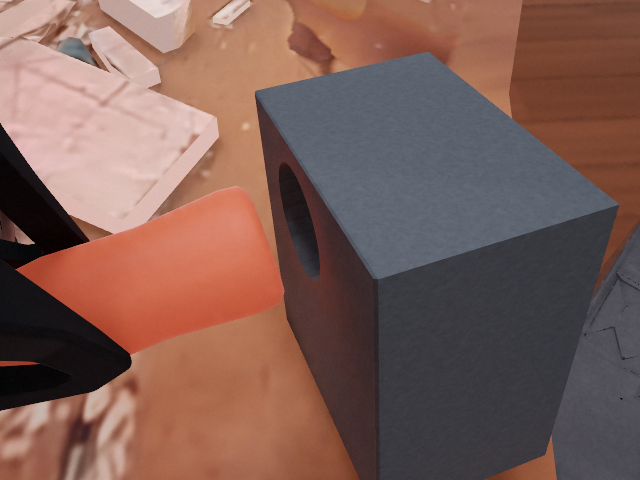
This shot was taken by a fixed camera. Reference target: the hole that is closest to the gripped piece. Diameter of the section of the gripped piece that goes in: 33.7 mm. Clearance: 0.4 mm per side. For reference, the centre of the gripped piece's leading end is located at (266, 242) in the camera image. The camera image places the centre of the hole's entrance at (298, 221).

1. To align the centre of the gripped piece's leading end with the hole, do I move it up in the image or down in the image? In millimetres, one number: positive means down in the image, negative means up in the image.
-3.0

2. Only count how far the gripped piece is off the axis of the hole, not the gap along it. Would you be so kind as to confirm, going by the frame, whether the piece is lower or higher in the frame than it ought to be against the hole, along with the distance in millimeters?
Lower, 3.0 mm

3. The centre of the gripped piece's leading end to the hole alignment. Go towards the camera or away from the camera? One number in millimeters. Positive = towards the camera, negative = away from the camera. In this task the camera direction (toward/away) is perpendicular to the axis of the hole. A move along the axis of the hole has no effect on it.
-10.0

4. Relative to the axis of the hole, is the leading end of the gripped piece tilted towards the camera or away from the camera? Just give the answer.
Towards

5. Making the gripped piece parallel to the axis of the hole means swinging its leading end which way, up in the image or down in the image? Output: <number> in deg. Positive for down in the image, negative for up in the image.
4.1
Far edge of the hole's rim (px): (287, 225)
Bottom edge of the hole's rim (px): (315, 281)
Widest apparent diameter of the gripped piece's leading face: 119 px
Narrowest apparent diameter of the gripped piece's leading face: 5 px
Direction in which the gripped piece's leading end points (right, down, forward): [0.93, -0.34, 0.12]
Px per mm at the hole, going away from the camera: 0.7
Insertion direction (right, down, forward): [0.94, -0.27, 0.23]
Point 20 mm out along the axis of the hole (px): (229, 241)
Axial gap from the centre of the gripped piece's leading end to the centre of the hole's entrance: 11.8 mm
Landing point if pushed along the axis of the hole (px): (308, 230)
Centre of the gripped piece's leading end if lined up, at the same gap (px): (258, 233)
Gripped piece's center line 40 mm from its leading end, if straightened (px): (112, 285)
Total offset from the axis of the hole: 10.4 mm
